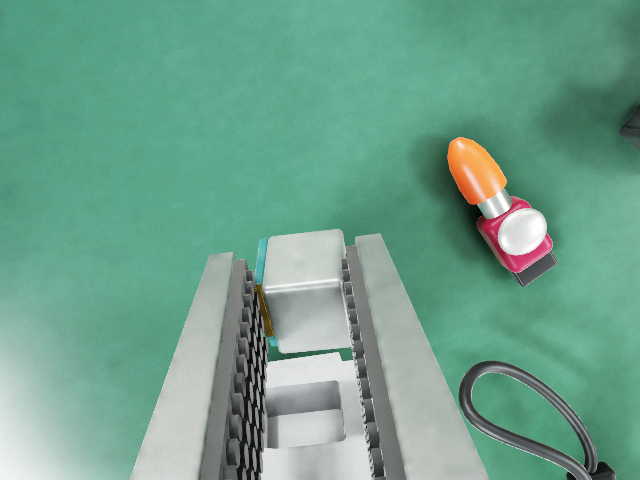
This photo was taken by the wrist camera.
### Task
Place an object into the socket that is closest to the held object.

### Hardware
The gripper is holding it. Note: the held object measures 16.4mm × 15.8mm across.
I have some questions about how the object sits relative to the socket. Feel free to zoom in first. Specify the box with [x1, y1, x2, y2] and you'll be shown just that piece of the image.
[150, 160, 470, 480]
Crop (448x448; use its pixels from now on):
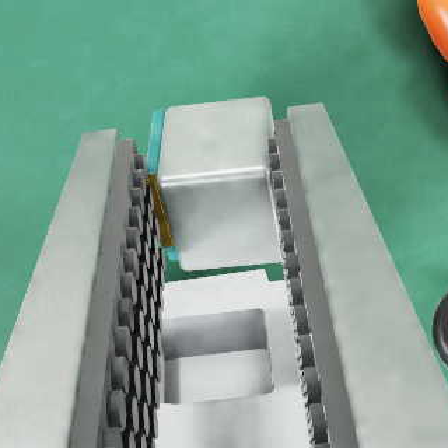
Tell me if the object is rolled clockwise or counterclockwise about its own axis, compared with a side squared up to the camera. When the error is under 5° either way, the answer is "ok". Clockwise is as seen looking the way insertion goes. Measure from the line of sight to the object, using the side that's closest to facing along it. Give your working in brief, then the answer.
Across its leading end, its midline runs from (172, 233) to (285, 222)
Square to the camera, that would run from (172, 240) to (284, 215)
So it's rolled about 10° clockwise
Final answer: clockwise
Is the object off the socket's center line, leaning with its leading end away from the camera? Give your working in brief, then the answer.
If it were straight, the object would be seen about 49° from end-on
It's seen about 45° from end-on
Its tail end leans 49 - 45 = 4° toward the camera, so its leading end points away from the camera
Final answer: yes
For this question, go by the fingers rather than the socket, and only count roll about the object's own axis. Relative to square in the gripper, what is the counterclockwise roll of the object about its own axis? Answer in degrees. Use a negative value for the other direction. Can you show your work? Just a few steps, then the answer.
Across its leading end, its midline runs from (172, 233) to (285, 222)
Square in the fingers, that would run from (172, 237) to (285, 219)
So it's rolled about 5° clockwise
Final answer: -5
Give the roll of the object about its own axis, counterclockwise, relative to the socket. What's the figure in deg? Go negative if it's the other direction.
-5
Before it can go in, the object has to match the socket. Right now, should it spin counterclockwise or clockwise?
counterclockwise
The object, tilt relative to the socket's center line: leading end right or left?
right
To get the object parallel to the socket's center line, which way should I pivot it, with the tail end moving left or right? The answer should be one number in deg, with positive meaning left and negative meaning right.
-4
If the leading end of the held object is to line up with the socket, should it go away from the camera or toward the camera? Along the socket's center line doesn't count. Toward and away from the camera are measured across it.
away
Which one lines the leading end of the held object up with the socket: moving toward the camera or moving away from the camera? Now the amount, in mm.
away, 4.0 mm
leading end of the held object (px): (228, 228)
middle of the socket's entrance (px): (212, 354)
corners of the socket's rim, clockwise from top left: (156, 319), (263, 307), (275, 393), (155, 406)
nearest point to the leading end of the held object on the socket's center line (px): (191, 215)
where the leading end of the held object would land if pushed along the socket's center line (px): (245, 368)
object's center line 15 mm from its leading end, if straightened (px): (218, 142)
